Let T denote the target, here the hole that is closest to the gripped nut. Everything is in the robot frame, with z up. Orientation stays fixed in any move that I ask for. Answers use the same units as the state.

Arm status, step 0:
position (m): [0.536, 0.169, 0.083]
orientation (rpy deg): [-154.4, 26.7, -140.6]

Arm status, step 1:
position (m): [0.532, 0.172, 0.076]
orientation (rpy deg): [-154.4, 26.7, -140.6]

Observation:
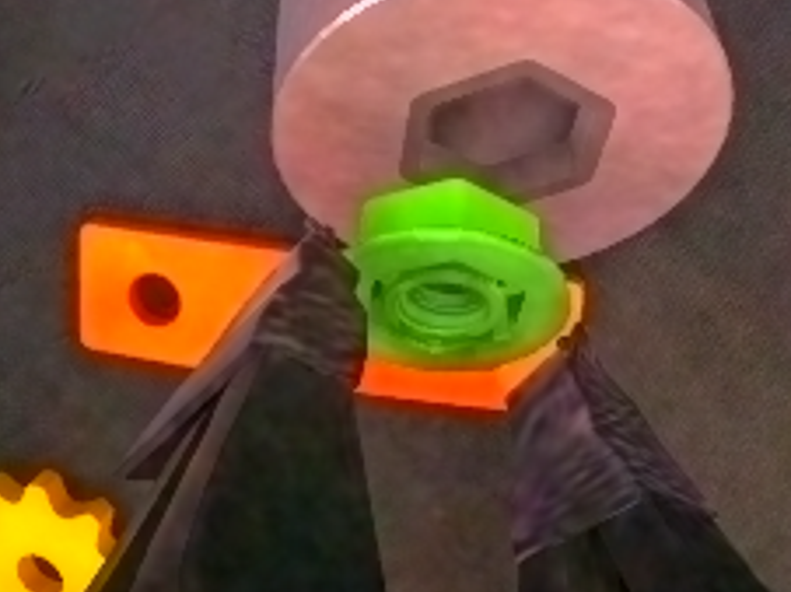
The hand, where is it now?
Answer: [0.532, 0.172, 0.076]
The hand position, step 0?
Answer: [0.536, 0.169, 0.083]
